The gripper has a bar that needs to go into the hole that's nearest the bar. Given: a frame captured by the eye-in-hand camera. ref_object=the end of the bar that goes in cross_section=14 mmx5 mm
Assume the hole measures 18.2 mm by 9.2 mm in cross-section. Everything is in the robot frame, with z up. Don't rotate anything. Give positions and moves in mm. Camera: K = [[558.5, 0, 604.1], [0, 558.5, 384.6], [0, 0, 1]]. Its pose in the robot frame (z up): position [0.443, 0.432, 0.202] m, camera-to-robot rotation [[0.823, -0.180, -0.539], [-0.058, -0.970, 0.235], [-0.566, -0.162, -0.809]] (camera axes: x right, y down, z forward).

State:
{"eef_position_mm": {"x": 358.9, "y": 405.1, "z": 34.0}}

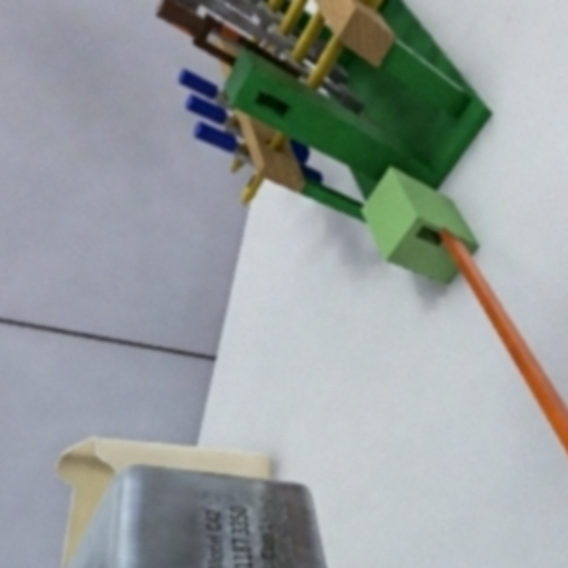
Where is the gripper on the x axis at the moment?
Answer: 358.9 mm

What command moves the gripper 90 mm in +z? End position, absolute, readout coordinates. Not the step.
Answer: {"x": 358.9, "y": 405.1, "z": 124.0}
